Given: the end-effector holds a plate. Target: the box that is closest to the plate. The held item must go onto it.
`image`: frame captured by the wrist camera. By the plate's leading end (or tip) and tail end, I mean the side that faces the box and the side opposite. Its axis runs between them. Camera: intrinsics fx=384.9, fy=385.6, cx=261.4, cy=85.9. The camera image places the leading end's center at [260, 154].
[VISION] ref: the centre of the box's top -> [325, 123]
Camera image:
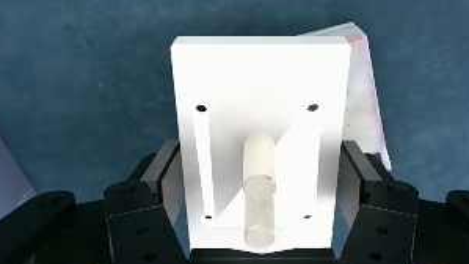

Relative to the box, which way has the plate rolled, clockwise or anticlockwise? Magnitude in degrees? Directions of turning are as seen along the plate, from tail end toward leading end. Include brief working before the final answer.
Across its leading end, its midline runs from [186, 154] to [334, 154]
Matched to the box, that would run from [191, 170] to [332, 137]
So it's rolled about 16° clockwise
Final answer: 16 degrees clockwise
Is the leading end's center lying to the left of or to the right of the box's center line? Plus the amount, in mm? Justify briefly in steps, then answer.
Leading end at [260, 154], box at [325, 123]
Gap along the axis ≈ 24.8 mm
Pushed straight on, it lands at [259, 123]
Its miss has a component of 64.7 px to the left
Scale that way ≈ 2.17 px/mm
Offset = 64.7 / 2.17 = 29.8 mm
Final answer: 29.8 mm left
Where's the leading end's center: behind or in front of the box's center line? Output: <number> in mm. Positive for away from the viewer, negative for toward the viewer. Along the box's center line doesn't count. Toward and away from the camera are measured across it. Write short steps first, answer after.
Leading end at [260, 154], box at [325, 123]
Gap along the axis ≈ 24.8 mm
Pushed straight on, it lands at [259, 123]
Its miss has a component of 11.7 px toward the viewer
Scale that way ≈ 1.88 px/mm
Offset = 11.7 / 1.88 = 6.2 mm
Final answer: -6.2
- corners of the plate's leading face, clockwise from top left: [175, 35], [345, 35], [325, 245], [195, 245]
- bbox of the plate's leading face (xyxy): [175, 35, 345, 245]
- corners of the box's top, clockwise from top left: [248, 66], [369, 33], [392, 172], [289, 196]
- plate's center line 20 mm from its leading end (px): [260, 186]
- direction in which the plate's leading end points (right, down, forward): [-0.01, -0.41, 0.91]
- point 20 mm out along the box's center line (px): [333, 147]
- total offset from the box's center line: 30.5 mm
